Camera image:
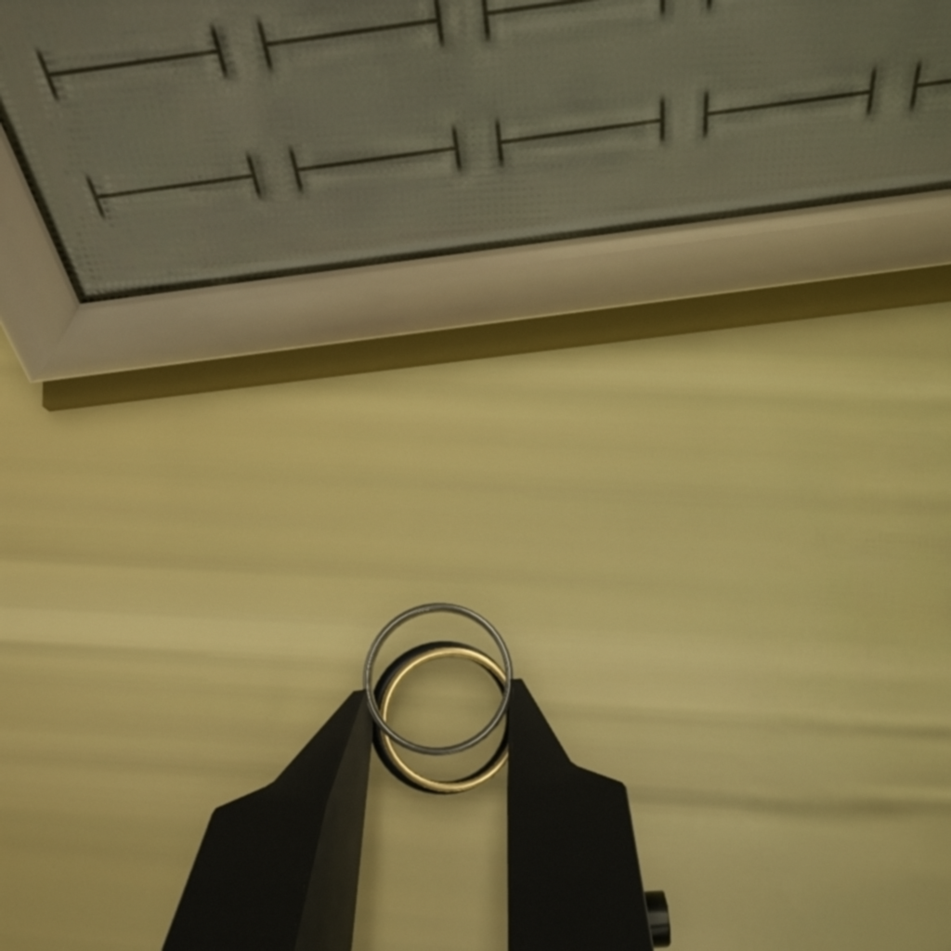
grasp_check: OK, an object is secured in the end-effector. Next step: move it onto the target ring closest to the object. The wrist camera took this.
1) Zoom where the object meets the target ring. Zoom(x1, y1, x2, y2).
zoom(290, 510, 620, 840)
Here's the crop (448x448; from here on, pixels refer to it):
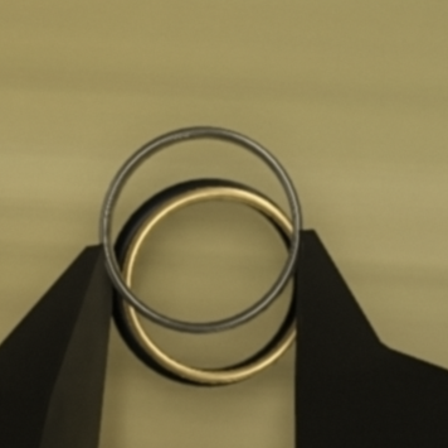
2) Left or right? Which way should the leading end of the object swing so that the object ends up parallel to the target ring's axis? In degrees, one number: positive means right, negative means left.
-1
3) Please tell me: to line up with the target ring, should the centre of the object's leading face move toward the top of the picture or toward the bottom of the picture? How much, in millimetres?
4.4 mm down
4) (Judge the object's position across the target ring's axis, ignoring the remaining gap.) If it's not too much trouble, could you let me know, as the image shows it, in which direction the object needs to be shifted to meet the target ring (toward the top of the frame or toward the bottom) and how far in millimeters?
Toward the bottom of the frame, 4.4 mm
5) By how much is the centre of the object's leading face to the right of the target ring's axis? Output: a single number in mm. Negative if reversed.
-0.4
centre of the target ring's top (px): [216, 282]
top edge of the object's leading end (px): [203, 129]
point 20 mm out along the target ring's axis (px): [199, 267]
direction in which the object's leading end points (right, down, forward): [0.07, 0.31, 0.95]
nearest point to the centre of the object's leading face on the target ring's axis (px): [206, 273]
